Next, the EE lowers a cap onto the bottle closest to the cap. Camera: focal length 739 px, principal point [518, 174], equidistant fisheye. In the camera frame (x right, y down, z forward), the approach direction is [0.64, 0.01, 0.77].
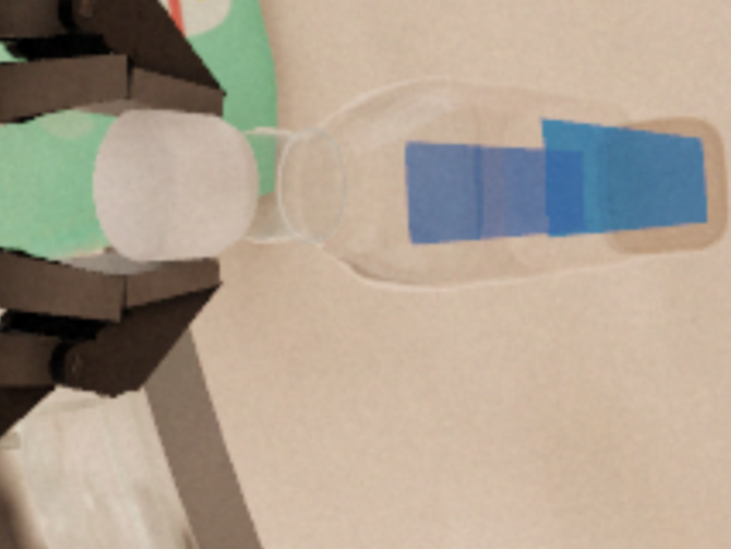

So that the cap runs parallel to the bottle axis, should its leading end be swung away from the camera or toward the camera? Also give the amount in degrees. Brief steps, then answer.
If it were straight, the cap would be seen about 63° from end-on
It's seen about 47° from end-on
Its tail end leans 63 - 47 = 16° toward the camera, so its leading end points away from the camera
So: toward, 16°

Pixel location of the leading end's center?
[215, 185]

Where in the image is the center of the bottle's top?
[253, 185]

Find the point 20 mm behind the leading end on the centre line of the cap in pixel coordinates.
[147, 184]

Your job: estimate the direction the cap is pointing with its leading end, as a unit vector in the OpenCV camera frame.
[0.41, 0.02, 0.91]

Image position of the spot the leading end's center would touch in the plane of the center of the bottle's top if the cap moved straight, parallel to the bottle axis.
[248, 185]
